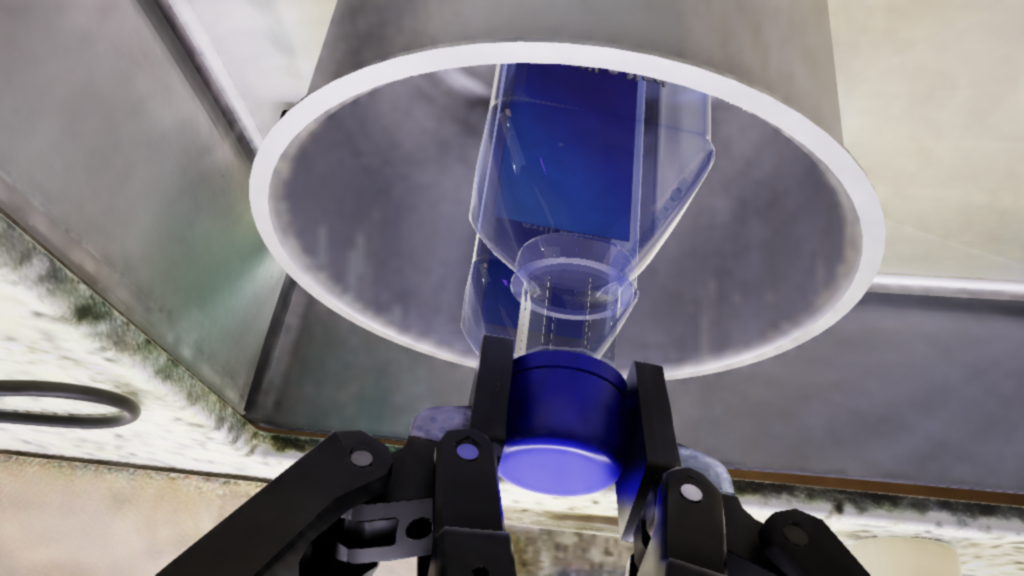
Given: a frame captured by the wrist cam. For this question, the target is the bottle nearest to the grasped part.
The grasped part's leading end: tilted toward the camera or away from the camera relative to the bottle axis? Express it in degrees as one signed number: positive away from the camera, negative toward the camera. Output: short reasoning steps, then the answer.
Leading end at (562, 387)
20 mm back along its center line: (555, 462)
If it were straight, that would be at (554, 468)
The difference has a component of 4.2 px toward the camera
At about 1.17 px/mm, that's 4.2 / 1.17 = 3.6 mm
Its tail end leans asin(3.6 / 20) = 10° that way, so its leading end points away from the camera
Answer: 10
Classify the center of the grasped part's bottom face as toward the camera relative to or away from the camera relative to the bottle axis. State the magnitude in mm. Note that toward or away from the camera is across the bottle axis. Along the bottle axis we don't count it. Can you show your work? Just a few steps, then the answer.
Leading end at (562, 387), bottle at (564, 367)
Gap along the axis ≈ 5.3 mm
Pushed straight on, it lands at (564, 367)
Its miss has a component of 0.3 px toward the camera
Scale that way ≈ 1.55 px/mm
Offset = 0.3 / 1.55 = 0.2 mm
Answer: toward, 0.2 mm
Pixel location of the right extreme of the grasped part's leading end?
(627, 394)
